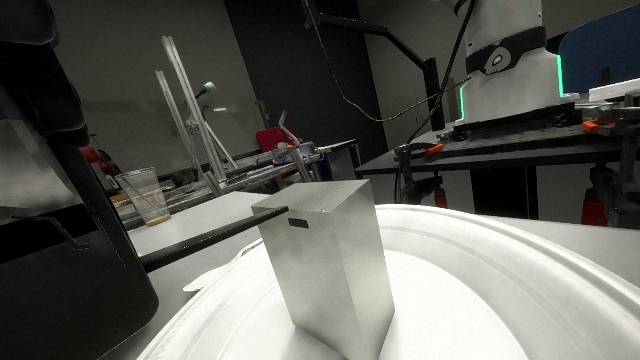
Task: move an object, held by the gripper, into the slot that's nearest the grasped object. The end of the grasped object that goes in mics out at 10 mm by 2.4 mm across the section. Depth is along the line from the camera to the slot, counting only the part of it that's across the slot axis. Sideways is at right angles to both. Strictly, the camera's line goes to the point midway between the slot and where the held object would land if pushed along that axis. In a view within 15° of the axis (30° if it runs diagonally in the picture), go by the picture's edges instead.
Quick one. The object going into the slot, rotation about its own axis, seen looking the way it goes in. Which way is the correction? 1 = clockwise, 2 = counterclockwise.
1
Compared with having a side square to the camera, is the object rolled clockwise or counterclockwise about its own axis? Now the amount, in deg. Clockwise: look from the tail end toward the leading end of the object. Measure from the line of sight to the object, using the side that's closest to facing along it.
9.2 degrees clockwise
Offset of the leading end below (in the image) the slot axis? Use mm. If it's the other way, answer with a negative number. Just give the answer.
-8.2
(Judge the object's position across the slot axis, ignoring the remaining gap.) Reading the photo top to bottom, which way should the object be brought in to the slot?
Toward the bottom
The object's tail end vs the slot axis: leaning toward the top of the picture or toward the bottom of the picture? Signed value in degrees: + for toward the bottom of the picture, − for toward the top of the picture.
-7.6
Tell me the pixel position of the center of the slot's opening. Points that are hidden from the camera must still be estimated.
(297, 222)
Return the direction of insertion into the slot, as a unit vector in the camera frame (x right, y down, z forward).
[0.59, -0.33, 0.74]
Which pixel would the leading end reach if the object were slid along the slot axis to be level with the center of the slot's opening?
(288, 205)
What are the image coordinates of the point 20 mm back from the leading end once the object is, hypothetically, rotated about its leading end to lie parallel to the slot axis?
(241, 234)
